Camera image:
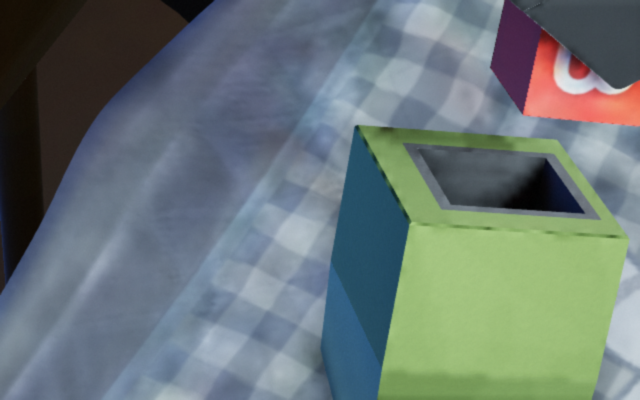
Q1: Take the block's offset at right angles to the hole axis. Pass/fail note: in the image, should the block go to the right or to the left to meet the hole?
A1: To the left
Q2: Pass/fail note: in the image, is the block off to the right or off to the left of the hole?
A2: Off to the right
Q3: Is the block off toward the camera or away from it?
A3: away
